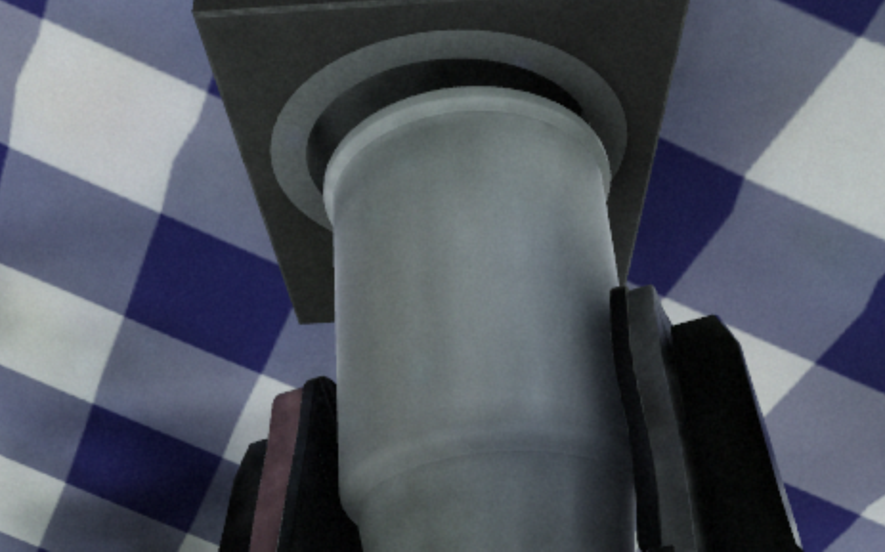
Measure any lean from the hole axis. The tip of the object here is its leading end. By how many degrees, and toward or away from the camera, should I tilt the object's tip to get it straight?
3 degrees, toward the camera.
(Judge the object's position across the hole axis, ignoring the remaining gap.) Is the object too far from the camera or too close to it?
Too close to the camera, by 1 mm.
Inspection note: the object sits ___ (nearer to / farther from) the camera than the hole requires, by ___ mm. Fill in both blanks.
Nearer to, 1 mm
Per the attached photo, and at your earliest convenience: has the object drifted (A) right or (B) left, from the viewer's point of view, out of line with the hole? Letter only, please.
A
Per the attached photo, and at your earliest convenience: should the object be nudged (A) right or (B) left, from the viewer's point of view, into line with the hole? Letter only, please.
B
